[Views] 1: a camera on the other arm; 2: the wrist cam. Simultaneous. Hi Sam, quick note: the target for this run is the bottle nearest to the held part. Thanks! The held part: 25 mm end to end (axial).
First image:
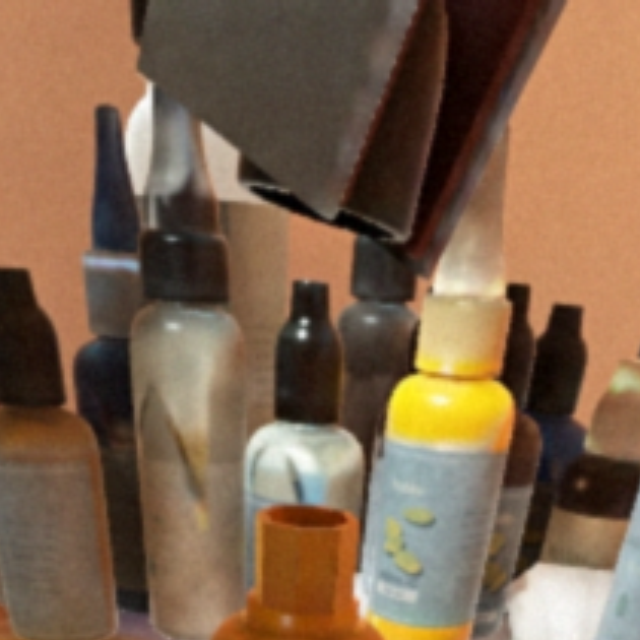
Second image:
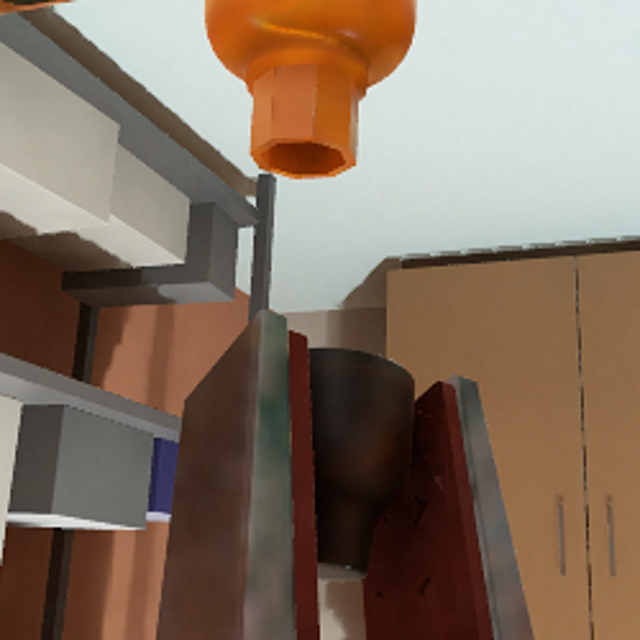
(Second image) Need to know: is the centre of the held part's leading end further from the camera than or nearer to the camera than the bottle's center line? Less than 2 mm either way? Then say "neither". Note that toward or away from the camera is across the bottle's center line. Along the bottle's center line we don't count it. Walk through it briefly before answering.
The second image: leading end at (340, 376), bottle at (303, 158)
The first image: leading end at (323, 213), bottle at (307, 516)
Let g be the gap along the axis, d the offset away from the second image's camera, and s the offset to the right in the second image
s ≈ 6.2 mm
In the second image it looks 27.8 mm out along the axis: 0.92 g + 0.4 d - 0.01 s = 27.8
In the first image it looks -0.1 mm across the axis (right is positive): -1.0 d + 0.03 s = -0.1
Solving: g = 30.2 mm, d = 0.3 mm
So: neither

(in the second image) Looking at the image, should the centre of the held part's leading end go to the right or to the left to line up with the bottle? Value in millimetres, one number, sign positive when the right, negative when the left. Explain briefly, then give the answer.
Leading end at (340, 376), bottle at (303, 158)
Gap along the axis ≈ 30.2 mm
Pushed straight on, it lands at (347, 161)
Its miss has a component of 44.4 px to the right
Scale that way ≈ 7.21 px/mm
Offset = 44.4 / 7.21 = 6.2 mm
So: -6.2

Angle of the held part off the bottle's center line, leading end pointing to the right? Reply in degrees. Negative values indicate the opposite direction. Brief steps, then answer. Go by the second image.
Leading end at (340, 376)
20 mm back along its center line: (326, 531)
If it were straight, that would be at (334, 536)
The difference has a component of 9.3 px to the left
At about 8.25 px/mm, that's 9.3 / 8.25 = 1.1 mm
Its tail end leans asin(1.1 / 20) = 3° that way, so its leading end points to the right
So: 3

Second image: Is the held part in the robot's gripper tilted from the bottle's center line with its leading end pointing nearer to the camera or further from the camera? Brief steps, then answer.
If it were straight, the held part would be seen about 78° from end-on
It's seen about 68° from end-on
Its tail end leans 78 - 68 = 10° nearer to the camera, so its leading end points further from the camera
So: Further

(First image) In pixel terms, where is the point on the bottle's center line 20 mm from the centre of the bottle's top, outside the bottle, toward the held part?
(317, 332)

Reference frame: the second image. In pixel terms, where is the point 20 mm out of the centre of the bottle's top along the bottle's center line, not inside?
(296, 297)

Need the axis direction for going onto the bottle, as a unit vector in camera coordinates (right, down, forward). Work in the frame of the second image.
[0.05, -0.94, 0.33]

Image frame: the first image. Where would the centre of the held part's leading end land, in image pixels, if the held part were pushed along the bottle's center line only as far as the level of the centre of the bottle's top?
(306, 528)

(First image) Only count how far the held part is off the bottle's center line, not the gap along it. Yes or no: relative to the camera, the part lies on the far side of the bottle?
No

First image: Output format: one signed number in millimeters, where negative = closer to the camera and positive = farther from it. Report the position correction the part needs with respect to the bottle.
6.2
